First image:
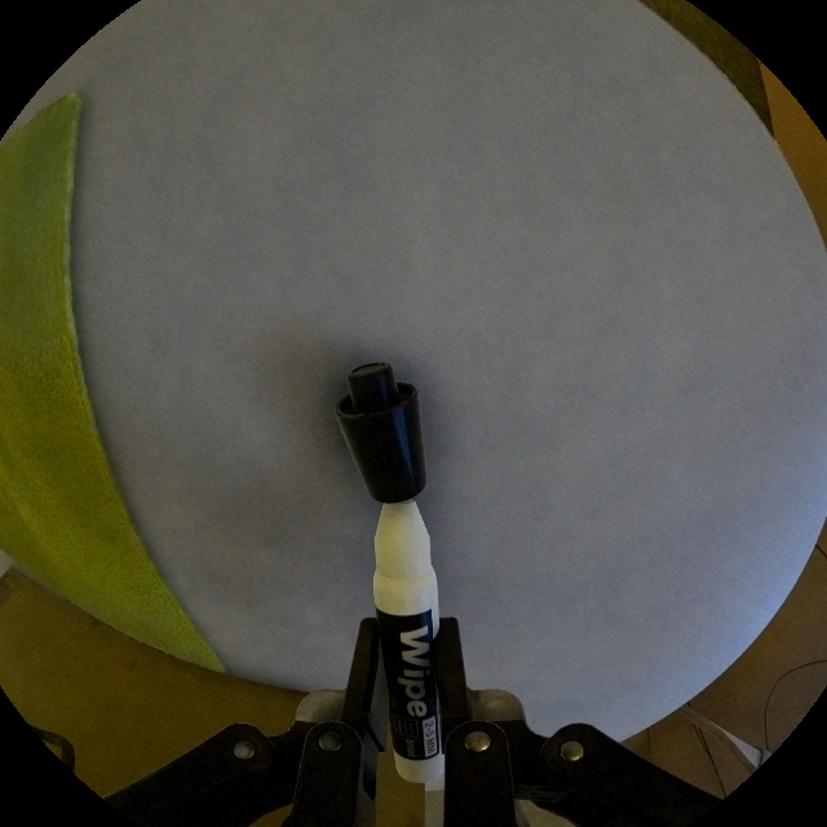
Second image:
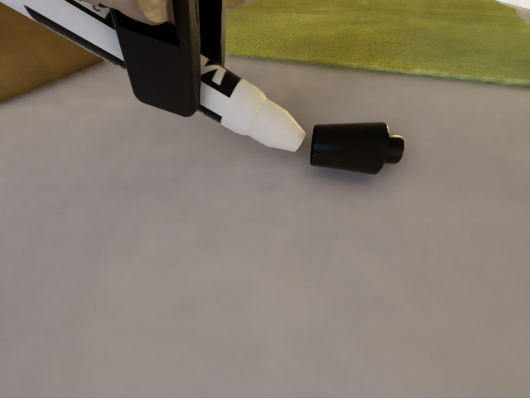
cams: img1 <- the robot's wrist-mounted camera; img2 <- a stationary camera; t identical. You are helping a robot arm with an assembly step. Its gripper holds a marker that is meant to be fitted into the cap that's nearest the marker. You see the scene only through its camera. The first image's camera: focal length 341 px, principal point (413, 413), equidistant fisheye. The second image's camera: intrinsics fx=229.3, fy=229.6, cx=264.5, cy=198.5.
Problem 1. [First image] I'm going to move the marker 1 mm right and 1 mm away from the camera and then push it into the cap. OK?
No. Tilt the marker's rear end 11° right and 26° away from the camera, pivoting on its leading end. Then make that move, and slide it straight in.
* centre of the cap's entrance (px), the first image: (397, 483)
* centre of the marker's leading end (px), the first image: (399, 501)
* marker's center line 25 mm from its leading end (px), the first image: (405, 589)
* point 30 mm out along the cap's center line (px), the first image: (418, 562)
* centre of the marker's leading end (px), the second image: (299, 142)
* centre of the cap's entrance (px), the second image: (313, 145)
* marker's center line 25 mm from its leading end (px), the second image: (240, 107)
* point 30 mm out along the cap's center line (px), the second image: (235, 141)
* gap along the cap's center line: 5 mm
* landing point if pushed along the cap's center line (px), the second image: (313, 143)
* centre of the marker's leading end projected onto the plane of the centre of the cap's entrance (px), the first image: (395, 485)
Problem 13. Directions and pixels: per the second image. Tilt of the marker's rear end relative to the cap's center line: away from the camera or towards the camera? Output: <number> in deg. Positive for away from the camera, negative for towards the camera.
-11
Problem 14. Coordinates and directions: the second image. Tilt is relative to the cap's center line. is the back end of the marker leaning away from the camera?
no
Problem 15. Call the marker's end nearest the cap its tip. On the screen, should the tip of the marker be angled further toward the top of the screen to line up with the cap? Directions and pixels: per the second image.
Yes
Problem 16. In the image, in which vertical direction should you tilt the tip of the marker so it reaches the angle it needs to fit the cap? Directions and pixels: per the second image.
Up
